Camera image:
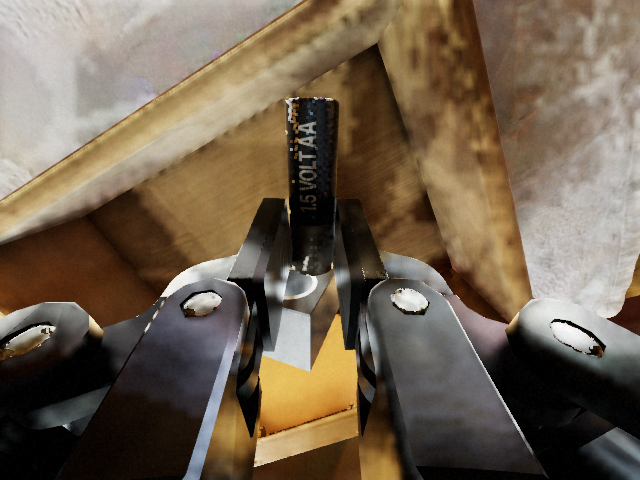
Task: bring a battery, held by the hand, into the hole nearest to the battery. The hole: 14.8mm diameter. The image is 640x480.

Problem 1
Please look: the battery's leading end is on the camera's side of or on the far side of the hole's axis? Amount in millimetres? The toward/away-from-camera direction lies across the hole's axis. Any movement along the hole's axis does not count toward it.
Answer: 4.0 mm to the far side
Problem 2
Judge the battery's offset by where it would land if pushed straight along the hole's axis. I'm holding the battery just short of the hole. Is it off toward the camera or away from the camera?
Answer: It's off away from the camera.
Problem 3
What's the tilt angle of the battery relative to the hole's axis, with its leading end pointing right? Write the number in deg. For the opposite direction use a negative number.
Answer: 0
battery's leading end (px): (312, 268)
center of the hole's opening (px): (290, 281)
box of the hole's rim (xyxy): [267, 269, 312, 296]
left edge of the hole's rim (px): (267, 282)
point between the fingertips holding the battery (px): (312, 227)
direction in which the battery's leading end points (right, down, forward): [-0.01, 0.91, 0.42]
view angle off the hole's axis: 55 degrees
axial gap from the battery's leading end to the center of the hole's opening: 2.4 mm
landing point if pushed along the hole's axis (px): (312, 274)
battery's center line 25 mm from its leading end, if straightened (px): (313, 197)
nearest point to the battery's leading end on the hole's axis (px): (290, 275)
